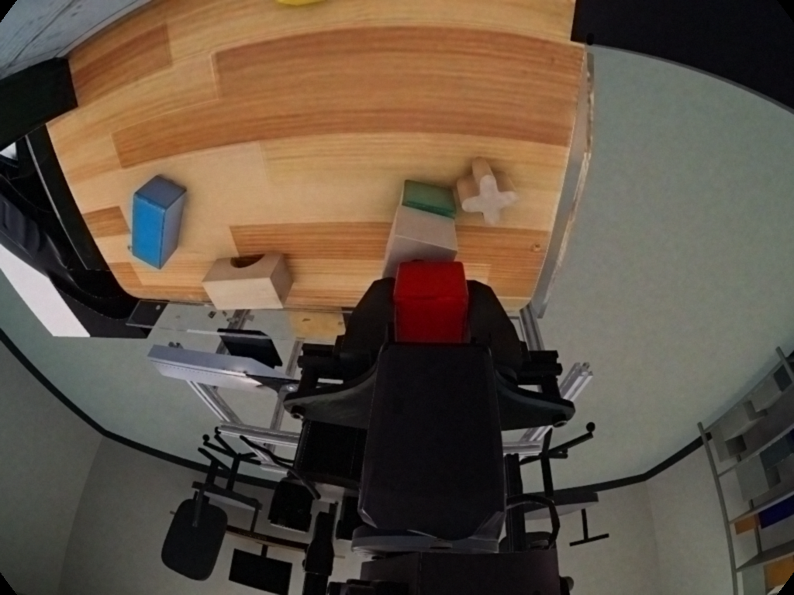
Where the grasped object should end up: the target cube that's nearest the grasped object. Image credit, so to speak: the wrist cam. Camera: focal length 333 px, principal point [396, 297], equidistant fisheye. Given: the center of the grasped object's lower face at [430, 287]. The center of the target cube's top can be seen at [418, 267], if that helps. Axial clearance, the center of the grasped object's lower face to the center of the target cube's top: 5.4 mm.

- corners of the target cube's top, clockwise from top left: [394, 234], [459, 250], [438, 295], [380, 282]
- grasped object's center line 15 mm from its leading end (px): [431, 306]
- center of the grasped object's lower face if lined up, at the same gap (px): [418, 274]
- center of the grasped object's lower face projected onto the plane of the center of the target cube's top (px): [430, 280]

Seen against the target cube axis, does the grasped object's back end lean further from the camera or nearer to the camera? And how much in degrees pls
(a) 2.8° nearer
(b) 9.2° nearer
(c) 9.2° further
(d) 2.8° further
b

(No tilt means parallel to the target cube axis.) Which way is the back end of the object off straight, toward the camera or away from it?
Toward the camera, by 9.2°.

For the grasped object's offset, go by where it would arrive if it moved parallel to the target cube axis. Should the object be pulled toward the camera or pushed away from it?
pulled

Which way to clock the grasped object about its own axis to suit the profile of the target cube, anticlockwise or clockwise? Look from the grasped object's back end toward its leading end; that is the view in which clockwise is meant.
clockwise
